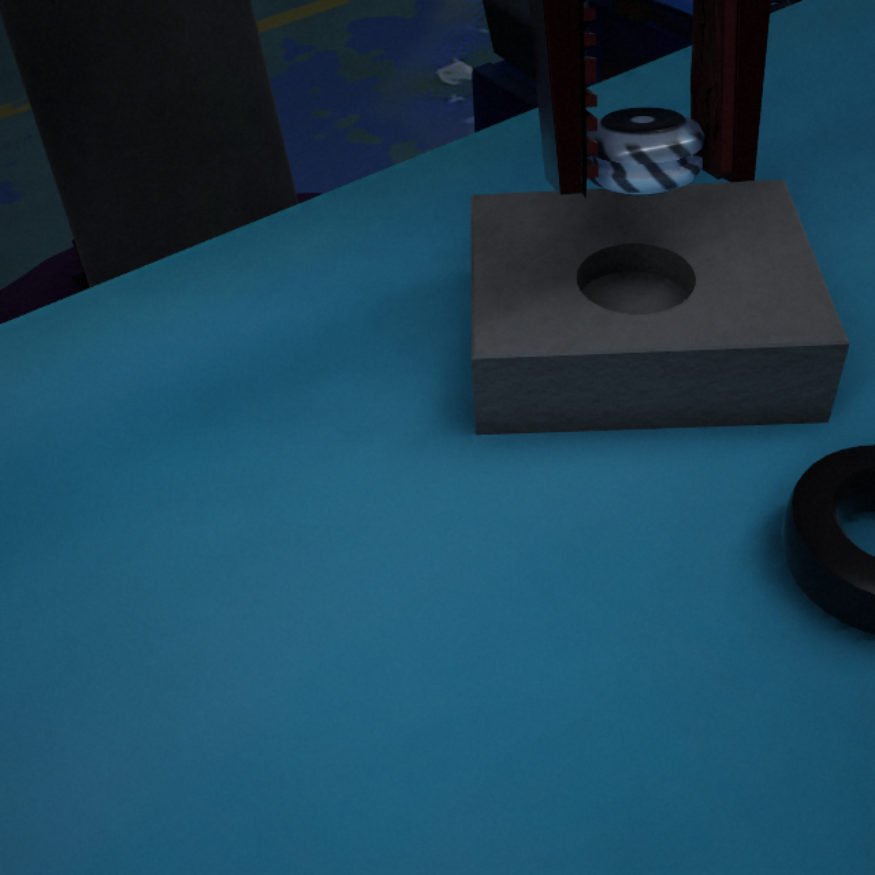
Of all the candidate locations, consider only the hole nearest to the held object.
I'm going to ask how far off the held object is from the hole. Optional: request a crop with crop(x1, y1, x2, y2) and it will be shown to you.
crop(420, 0, 770, 350)
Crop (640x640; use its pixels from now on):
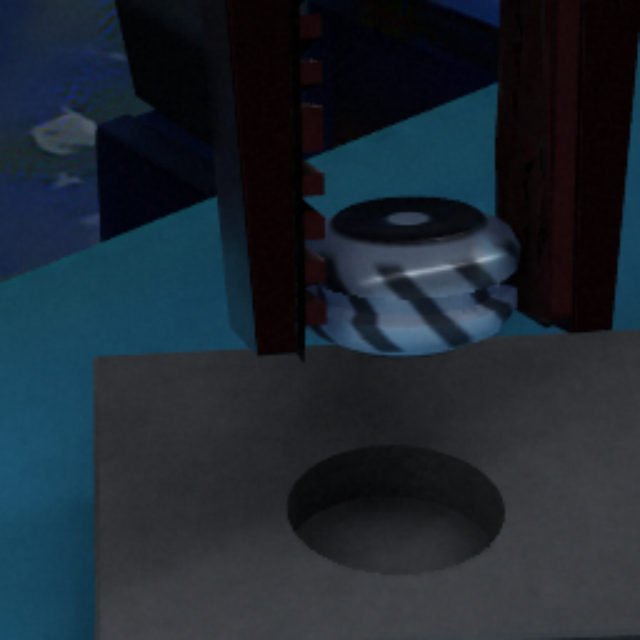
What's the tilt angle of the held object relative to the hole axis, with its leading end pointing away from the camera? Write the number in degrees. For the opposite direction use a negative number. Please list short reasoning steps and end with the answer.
Leading end at [403, 332]
10 mm back along its center line: [407, 237]
If it were straight, that would be at [410, 245]
The difference has a component of 10.2 px farther from the camera
At about 5.02 px/mm, that's 10.2 / 5.02 = 2.0 mm
Its back end leans asin(2.0 / 10) = 12° that way, so its leading end points closer to the camera
Answer: -12
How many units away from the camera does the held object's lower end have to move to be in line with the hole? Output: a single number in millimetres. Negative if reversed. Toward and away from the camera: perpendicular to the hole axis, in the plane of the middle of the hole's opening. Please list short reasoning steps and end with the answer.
Leading end at [403, 332], hole at [394, 507]
Gap along the axis ≈ 20.6 mm
Pushed straight in, it lands at [391, 493]
Its miss has a component of 13.4 px farther from the camera
Scale that way ≈ 5.39 px/mm
Offset = 13.4 / 5.39 = 2.5 mm
Answer: -2.5
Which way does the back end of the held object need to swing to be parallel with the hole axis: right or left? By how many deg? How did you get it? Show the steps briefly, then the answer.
Leading end at [403, 332]
10 mm back along its center line: [407, 237]
If it were straight, that would be at [410, 245]
The difference has a component of 3.6 px left
At about 10.06 px/mm, that's 3.6 / 10.06 = 0.4 mm
Its back end leans asin(0.4 / 10) = 2° that way, so its leading end points right
Answer: right, 2°
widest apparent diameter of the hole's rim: 218 px
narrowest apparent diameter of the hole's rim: 129 px
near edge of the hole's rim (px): [389, 574]
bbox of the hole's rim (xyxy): [287, 445, 504, 574]
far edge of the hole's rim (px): [399, 445]
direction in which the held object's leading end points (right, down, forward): [0.07, 0.84, 0.54]
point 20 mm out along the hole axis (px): [407, 350]
